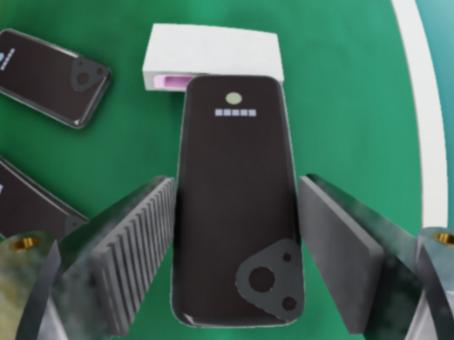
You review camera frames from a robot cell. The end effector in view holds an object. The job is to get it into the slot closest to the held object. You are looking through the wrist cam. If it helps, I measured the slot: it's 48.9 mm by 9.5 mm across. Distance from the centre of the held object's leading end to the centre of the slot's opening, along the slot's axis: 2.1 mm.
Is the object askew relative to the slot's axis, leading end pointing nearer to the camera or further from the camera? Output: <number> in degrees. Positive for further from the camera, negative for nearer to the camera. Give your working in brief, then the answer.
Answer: If it were straight, the object would be seen about 49° from end-on
It's seen about 44° from end-on
Its back end leans 49 - 44 = 5° nearer to the camera, so its leading end points further from the camera
Answer: 5

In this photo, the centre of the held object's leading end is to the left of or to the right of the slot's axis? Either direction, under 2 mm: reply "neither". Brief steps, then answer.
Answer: Leading end at (234, 77), slot at (208, 83)
Gap along the axis ≈ 2.1 mm
Pushed straight in, it lands at (234, 74)
Its miss has a component of 25.1 px to the right
Scale that way ≈ 1.92 px/mm
Offset = 25.1 / 1.92 = 13.1 mm
Answer: right

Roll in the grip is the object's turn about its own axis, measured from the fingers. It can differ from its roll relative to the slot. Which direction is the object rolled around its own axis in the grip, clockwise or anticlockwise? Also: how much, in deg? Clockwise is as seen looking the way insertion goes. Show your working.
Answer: Across its leading end, its midline runs from (195, 78) to (272, 78)
Square in the fingers, that would run from (195, 79) to (273, 77)
So it's rolled about 2° clockwise
Answer: clockwise, 2°

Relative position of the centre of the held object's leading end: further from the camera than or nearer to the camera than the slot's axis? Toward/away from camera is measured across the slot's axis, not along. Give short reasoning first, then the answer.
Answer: Leading end at (234, 77), slot at (208, 83)
Gap along the axis ≈ 2.1 mm
Pushed straight in, it lands at (234, 74)
Its miss has a component of 9.1 px nearer to the camera
Scale that way ≈ 1.23 px/mm
Offset = 9.1 / 1.23 = 7.4 mm
Answer: nearer

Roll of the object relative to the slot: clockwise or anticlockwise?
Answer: anticlockwise

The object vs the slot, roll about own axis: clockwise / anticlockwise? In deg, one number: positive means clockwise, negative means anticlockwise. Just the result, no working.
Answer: -7

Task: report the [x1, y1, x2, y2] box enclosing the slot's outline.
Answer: [162, 75, 255, 92]

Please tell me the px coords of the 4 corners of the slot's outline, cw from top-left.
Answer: (162, 75), (255, 82), (252, 92), (163, 87)

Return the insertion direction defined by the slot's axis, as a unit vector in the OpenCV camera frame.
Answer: [0.00, -0.95, 0.32]

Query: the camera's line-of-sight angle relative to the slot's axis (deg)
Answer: 50°

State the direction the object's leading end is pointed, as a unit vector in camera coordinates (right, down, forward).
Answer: [-0.01, -0.92, 0.40]

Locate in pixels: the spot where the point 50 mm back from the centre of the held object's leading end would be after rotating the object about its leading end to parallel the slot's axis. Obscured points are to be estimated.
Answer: (235, 167)

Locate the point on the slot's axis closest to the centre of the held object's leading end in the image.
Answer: (208, 86)
